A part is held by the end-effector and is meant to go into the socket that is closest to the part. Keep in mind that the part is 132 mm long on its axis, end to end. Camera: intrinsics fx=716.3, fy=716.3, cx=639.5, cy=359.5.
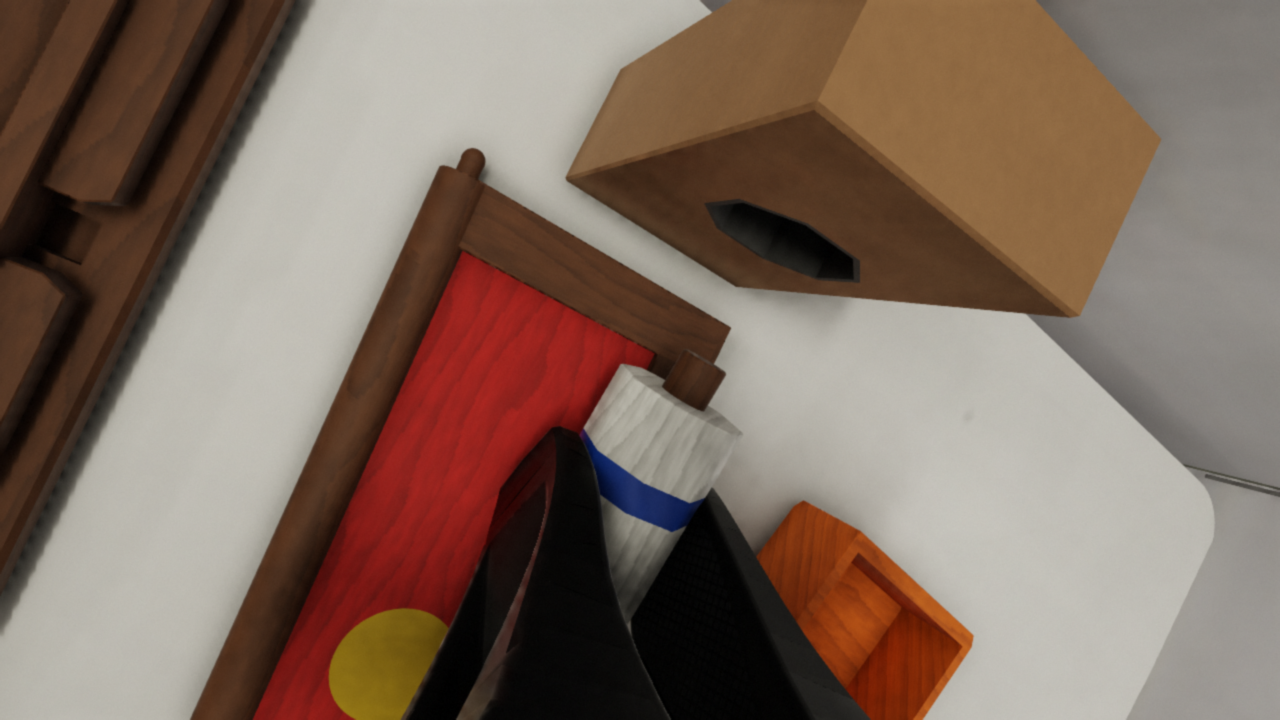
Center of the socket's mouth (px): [782, 243]
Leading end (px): [705, 360]
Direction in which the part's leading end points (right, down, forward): [0.50, -0.86, -0.11]
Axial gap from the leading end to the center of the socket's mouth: 24.5 mm
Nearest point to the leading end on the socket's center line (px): [721, 366]
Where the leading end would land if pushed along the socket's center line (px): [764, 241]
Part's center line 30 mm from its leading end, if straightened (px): [631, 510]
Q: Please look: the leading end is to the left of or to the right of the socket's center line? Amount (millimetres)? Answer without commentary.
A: Left, 3.0 mm
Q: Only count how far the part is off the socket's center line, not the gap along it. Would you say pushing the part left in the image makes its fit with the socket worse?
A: Yes
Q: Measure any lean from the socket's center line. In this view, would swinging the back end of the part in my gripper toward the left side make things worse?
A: Yes
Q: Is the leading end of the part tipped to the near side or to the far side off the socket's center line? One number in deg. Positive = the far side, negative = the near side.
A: -9
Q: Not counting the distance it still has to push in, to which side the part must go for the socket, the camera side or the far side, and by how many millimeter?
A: To the camera side, 3.5 mm.
